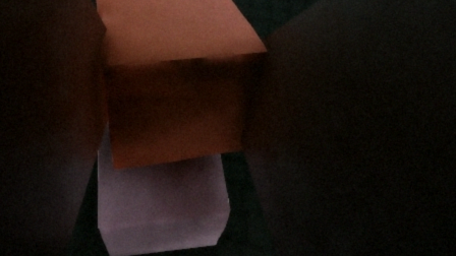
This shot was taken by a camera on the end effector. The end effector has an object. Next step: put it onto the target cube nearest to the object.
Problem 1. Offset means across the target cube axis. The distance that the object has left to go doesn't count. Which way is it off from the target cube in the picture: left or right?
Right
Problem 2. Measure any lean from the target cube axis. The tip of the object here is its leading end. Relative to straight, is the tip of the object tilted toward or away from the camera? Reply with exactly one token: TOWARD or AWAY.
TOWARD
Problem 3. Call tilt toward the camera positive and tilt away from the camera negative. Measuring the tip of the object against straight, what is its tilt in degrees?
+13.7°
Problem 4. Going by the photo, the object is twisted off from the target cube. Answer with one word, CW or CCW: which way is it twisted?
CCW
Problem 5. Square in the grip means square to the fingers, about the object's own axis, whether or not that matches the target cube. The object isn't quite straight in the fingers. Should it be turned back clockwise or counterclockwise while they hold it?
It should be turned back clockwise, 11.6 degrees.
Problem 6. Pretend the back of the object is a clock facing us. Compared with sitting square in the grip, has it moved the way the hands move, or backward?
It has moved backward, 11.6°.
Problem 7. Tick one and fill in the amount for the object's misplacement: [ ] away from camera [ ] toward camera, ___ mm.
Away from camera, 13 mm
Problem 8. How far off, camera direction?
13 mm too far from the camera.
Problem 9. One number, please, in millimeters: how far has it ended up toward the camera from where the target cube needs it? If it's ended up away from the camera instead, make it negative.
-13 mm
